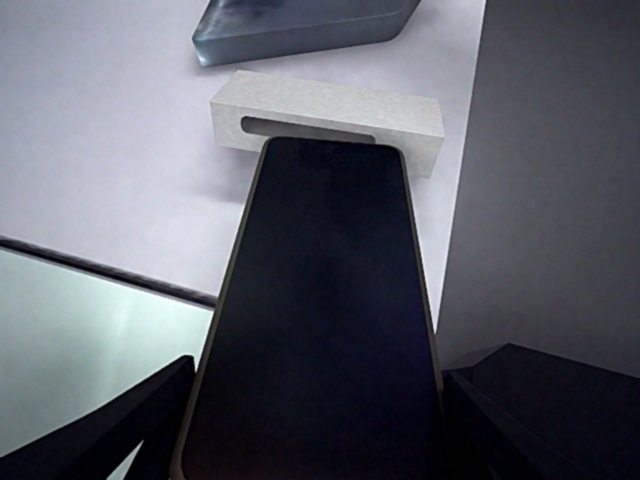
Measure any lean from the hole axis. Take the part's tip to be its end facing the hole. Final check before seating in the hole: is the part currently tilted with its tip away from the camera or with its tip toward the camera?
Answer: It is tilted with its tip 2.1° toward the camera.

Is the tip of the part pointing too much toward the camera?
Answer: Yes

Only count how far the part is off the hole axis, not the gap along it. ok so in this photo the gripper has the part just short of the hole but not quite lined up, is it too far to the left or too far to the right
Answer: too far to the right

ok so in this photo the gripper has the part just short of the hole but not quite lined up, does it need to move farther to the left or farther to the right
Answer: farther to the left

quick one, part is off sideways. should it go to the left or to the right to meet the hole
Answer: to the left

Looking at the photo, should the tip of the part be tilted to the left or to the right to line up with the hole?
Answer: To the right.

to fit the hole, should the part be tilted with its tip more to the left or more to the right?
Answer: right
